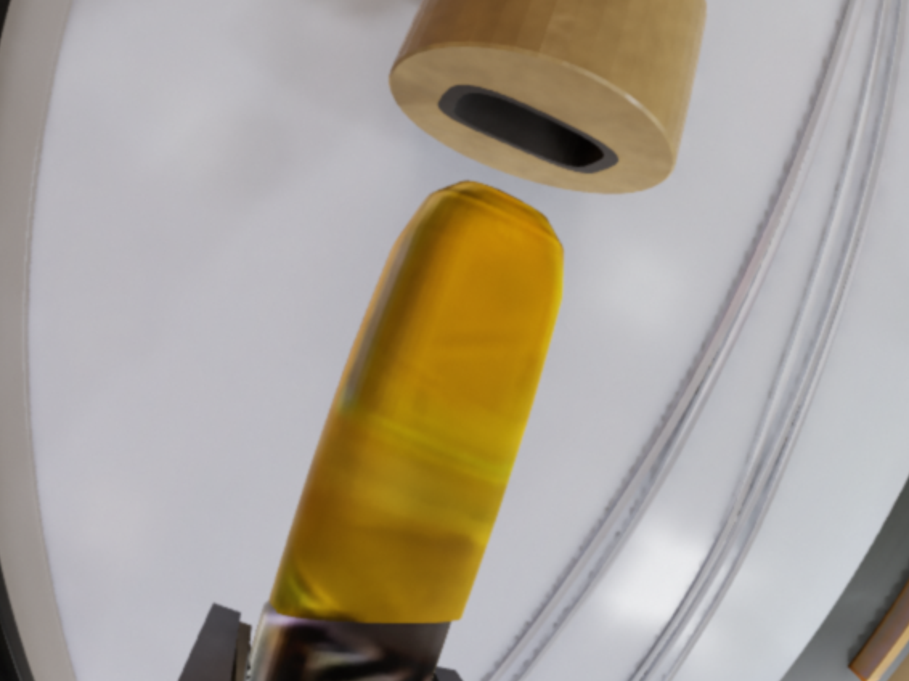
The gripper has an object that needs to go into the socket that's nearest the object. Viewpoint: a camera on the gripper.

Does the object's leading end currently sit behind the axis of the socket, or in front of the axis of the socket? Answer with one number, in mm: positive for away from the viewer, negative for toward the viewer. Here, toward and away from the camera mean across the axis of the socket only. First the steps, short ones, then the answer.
Leading end at [503, 199], socket at [528, 131]
Gap along the axis ≈ 18.0 mm
Pushed straight in, it lands at [533, 110]
Its miss has a component of 22.2 px toward the viewer
Scale that way ≈ 2.15 px/mm
Offset = 22.2 / 2.15 = 10.3 mm
Final answer: -10.3
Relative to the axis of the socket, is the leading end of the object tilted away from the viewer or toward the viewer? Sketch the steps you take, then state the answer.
If it were straight, the object would be seen about 74° from end-on
It's seen about 58° from end-on
Its rear end leans 74 - 58 = 16° toward the viewer, so its leading end points away from the viewer
Final answer: Away
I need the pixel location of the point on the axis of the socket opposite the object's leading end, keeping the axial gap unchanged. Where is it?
[500, 214]
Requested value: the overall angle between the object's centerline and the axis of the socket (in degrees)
15
